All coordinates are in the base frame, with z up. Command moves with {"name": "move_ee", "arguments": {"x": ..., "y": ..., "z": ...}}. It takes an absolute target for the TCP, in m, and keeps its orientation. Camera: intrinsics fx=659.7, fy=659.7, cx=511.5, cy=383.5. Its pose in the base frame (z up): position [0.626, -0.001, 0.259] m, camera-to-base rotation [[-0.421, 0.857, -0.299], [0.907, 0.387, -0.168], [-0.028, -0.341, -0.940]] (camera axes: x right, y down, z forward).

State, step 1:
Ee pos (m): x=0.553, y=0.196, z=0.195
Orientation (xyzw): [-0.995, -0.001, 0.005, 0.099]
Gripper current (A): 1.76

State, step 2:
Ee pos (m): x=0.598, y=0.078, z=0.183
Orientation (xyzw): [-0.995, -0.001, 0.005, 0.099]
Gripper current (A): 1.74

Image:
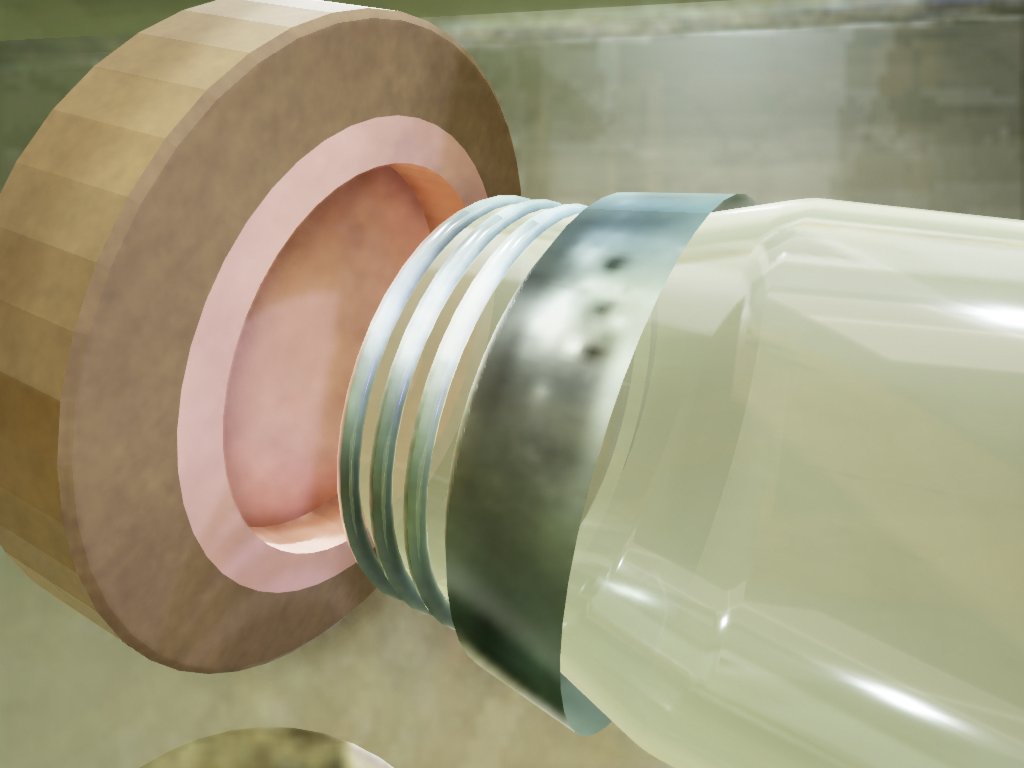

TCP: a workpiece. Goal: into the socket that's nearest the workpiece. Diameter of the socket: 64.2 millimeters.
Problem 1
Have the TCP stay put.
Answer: {"name": "move_ee", "arguments": {"x": 0.598, "y": 0.078, "z": 0.183}}

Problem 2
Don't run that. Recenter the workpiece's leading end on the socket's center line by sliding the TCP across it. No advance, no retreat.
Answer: {"name": "move_ee", "arguments": {"x": 0.598, "y": 0.078, "z": 0.183}}

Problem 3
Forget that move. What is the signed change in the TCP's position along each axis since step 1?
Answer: x=0.045, y=-0.118, z=-0.012

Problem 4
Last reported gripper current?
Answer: 1.74 A
